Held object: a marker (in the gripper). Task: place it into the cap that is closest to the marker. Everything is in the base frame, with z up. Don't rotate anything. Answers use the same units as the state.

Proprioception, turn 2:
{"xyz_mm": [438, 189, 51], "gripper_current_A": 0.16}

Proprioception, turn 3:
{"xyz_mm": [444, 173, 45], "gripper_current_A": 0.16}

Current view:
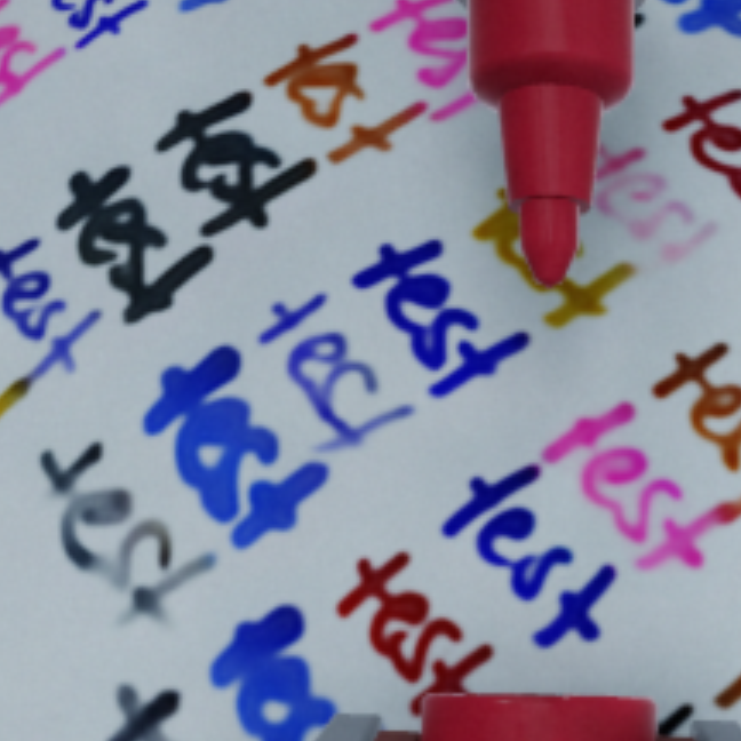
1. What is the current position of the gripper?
[444, 173, 45]
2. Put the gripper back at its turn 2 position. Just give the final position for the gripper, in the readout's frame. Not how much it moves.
[438, 189, 51]
